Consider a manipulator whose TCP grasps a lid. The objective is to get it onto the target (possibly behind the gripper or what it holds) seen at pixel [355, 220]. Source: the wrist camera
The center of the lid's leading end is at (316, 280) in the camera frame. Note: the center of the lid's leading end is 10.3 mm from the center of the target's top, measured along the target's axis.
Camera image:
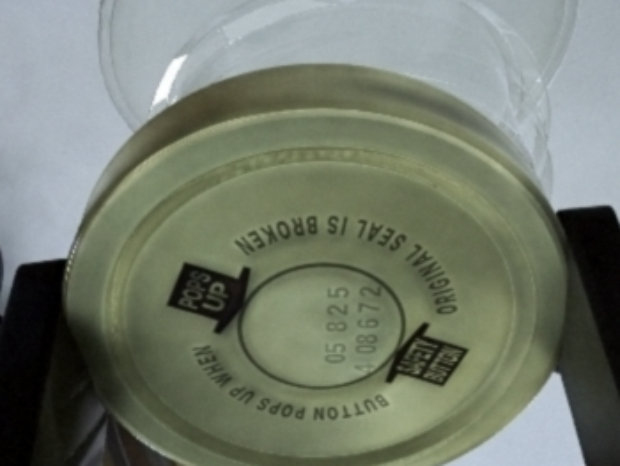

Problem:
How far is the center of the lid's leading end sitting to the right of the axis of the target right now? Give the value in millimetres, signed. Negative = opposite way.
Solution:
-6.4

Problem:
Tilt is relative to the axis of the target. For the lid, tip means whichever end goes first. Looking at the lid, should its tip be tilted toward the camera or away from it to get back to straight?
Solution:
toward

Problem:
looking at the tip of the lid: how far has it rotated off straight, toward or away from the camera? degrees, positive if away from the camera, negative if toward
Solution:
+16°

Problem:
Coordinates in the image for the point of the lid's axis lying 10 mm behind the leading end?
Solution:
(319, 329)

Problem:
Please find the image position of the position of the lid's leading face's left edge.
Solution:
(86, 300)

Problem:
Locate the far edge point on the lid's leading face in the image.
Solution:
(334, 437)

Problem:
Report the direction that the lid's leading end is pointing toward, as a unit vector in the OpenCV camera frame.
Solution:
[-0.01, -0.53, 0.85]

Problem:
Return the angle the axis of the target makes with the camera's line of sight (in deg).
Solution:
51°

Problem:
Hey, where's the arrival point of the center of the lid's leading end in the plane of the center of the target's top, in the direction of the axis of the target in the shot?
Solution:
(312, 223)

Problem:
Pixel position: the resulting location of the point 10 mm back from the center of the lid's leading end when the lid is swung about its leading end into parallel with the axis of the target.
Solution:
(321, 343)
